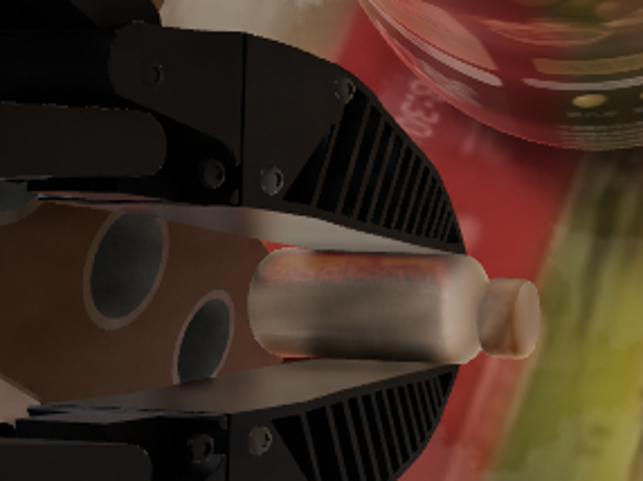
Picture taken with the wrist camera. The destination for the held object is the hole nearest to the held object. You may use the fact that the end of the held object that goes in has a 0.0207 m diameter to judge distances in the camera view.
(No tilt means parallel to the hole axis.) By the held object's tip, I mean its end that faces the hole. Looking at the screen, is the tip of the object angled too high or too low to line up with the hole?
Too low
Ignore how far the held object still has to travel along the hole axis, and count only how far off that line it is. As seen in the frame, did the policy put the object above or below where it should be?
Below
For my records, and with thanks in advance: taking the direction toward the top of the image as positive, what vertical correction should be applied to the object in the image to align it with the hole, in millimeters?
+0.6 mm
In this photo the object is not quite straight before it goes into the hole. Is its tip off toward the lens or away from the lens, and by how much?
Away from the lens, 12°
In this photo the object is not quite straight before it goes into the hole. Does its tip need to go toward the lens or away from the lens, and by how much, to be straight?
Toward the lens, 12°
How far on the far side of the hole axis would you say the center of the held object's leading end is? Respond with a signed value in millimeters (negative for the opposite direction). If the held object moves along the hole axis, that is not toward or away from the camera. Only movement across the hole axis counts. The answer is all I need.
-3.9
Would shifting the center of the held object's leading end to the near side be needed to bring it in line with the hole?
no
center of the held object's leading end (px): (277, 301)
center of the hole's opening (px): (128, 263)
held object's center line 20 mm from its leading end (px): (379, 306)
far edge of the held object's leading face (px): (308, 306)
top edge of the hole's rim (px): (146, 209)
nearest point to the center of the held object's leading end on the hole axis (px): (286, 300)
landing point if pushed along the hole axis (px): (116, 264)
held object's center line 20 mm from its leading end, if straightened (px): (384, 326)
